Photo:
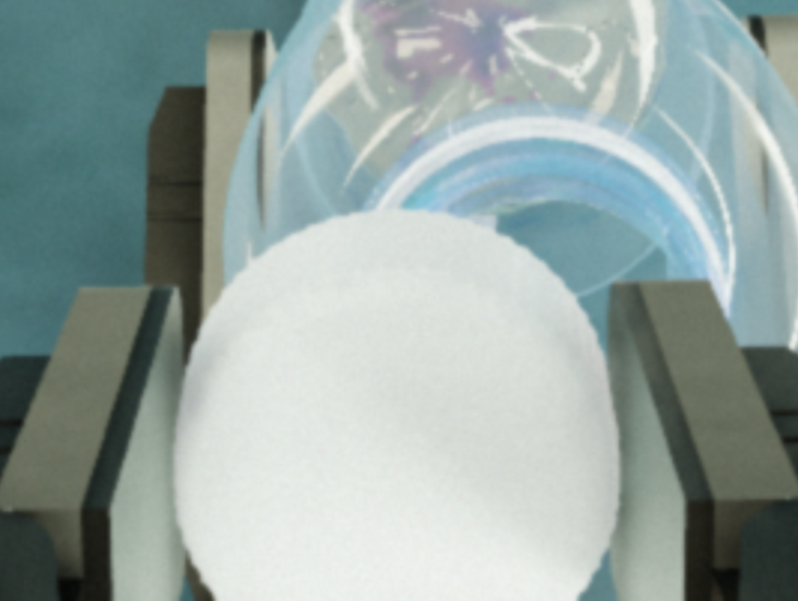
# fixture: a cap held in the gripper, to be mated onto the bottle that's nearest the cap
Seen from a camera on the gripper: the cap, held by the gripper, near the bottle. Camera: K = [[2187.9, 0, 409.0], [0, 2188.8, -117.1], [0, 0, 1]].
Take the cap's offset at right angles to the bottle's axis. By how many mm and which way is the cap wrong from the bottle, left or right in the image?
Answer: 11.5 mm left
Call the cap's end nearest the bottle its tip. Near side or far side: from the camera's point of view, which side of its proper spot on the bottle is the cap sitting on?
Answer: Far side
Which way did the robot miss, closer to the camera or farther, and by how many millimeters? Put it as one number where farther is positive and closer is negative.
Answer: +1.0 mm
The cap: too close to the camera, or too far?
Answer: Too far
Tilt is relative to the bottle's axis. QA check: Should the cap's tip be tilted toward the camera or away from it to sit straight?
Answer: The tip should be tilted 8° away from the camera.
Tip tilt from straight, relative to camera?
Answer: 8° toward the camera.
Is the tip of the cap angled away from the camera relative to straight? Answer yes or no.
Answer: no
